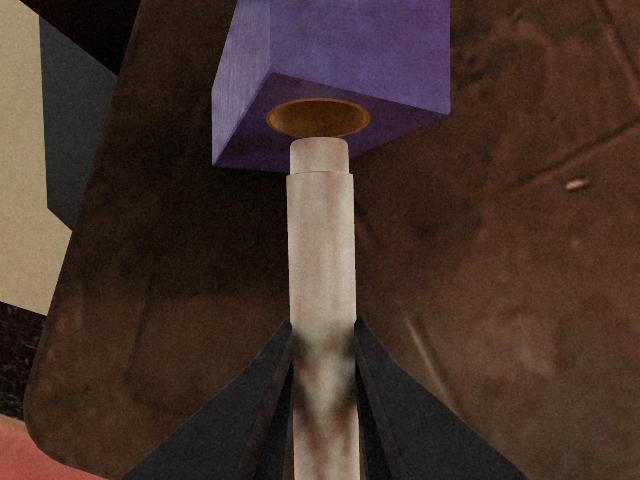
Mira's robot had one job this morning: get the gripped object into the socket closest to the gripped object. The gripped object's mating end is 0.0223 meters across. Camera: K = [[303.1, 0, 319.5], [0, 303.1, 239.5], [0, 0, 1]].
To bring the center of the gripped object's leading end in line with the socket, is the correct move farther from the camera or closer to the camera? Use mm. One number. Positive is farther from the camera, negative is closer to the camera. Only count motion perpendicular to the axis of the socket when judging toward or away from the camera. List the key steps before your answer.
Leading end at (318, 143), socket at (318, 121)
Gap along the axis ≈ 3.6 mm
Pushed straight in, it lands at (318, 132)
Its miss has a component of 10.5 px farther from the camera
Scale that way ≈ 1.16 px/mm
Offset = 10.5 / 1.16 = 9.1 mm
So: -9.1
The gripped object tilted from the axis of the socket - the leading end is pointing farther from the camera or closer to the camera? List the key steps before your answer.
If it were straight, the gripped object would be seen about 73° from end-on
It's seen about 78° from end-on
Its rear end leans 78 - 73 = 5° farther from the camera, so its leading end points closer to the camera
So: Closer
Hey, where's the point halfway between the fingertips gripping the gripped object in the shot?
(323, 329)
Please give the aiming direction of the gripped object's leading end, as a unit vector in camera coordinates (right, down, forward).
[-0.02, -0.99, -0.10]
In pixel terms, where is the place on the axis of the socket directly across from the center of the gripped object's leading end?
(318, 133)
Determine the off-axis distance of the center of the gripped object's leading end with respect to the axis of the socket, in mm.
9.0 mm
